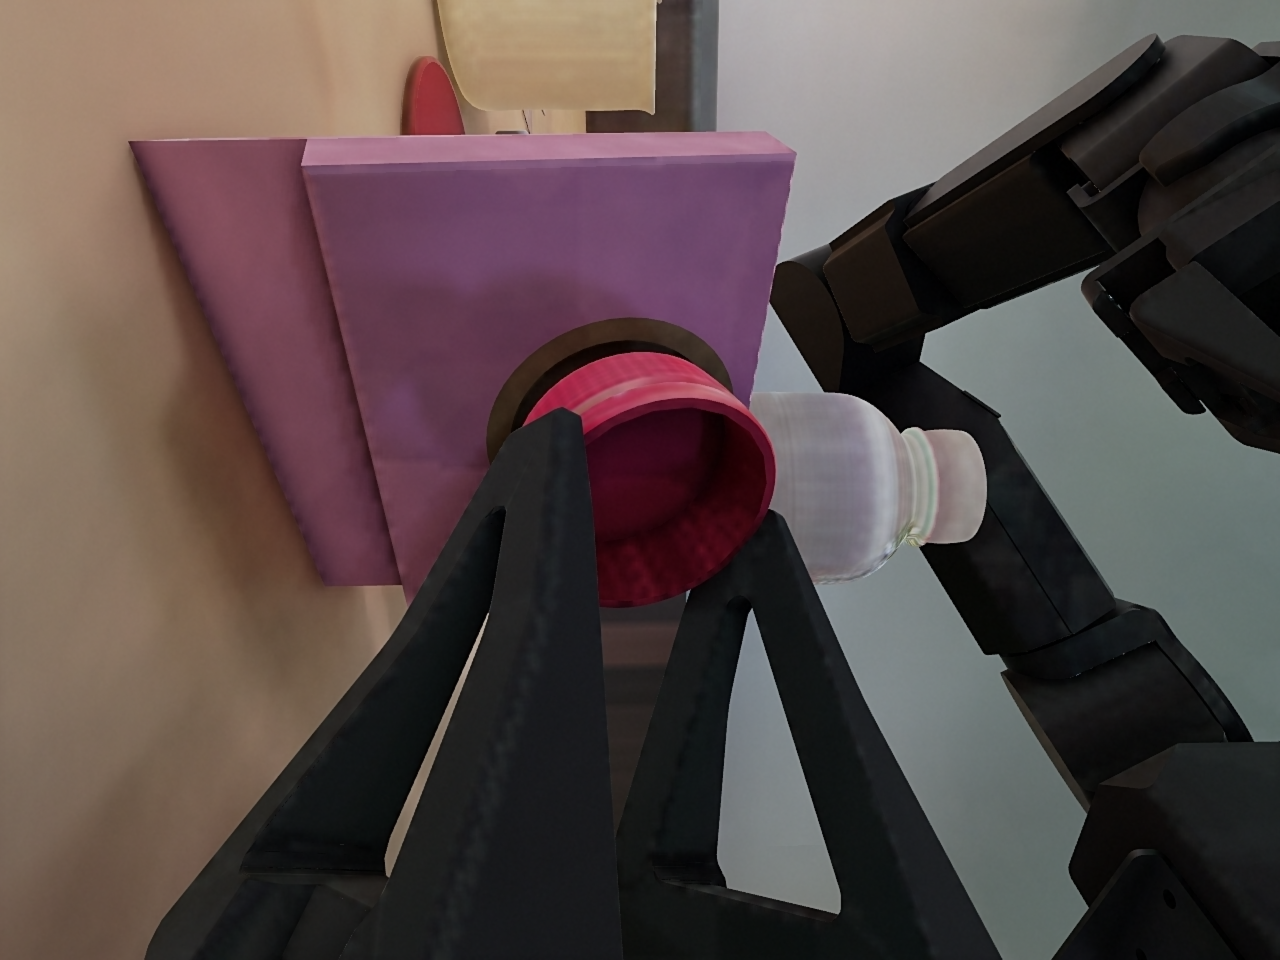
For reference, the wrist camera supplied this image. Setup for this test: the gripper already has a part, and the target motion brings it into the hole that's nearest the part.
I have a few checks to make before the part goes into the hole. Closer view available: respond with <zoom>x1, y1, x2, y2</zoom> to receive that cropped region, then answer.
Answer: <zoom>310, 140, 840, 670</zoom>
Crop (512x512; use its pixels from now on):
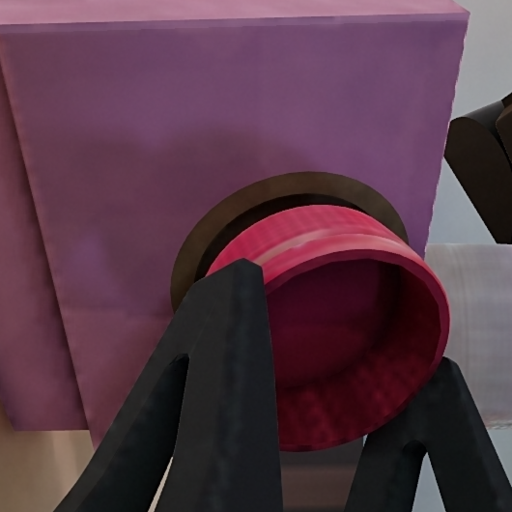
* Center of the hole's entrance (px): (294, 283)
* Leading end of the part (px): (301, 300)
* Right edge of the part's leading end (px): (398, 254)
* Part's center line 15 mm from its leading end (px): (330, 350)
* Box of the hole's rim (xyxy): [193, 193, 389, 358]
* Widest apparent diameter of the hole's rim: 202 px
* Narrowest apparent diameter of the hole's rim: 157 px
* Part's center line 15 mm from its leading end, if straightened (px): (324, 355)
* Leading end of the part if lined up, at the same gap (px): (317, 338)
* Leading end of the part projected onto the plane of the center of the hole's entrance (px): (278, 246)
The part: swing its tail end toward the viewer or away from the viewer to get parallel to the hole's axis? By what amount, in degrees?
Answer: Away, 2 degrees
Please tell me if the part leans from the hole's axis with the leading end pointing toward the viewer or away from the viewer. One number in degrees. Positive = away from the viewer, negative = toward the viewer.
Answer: 2
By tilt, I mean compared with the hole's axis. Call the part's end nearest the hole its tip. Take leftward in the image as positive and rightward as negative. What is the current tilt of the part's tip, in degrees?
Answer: 4°
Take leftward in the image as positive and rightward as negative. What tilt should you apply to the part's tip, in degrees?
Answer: -4°
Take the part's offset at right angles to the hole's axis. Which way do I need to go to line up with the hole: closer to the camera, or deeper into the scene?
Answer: Deeper into the scene.
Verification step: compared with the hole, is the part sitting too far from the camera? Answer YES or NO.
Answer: NO
